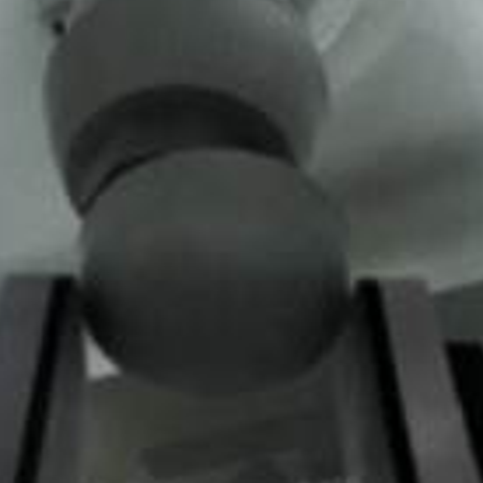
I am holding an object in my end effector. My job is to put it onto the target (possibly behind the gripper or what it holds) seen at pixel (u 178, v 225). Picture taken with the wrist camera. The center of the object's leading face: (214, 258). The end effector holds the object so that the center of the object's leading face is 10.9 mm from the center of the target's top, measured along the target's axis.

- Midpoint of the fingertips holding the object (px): (212, 320)
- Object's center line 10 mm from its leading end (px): (213, 326)
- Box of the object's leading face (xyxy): [78, 148, 352, 348]
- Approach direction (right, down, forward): [0.04, -0.72, 0.69]
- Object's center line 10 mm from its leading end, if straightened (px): (212, 328)
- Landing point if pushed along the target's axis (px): (215, 193)
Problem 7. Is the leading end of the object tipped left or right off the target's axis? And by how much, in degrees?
0 deg
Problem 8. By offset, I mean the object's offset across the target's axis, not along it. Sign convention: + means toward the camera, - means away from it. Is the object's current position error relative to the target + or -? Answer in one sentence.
The error is +.
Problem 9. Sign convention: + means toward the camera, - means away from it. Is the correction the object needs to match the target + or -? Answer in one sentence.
The correction is -.
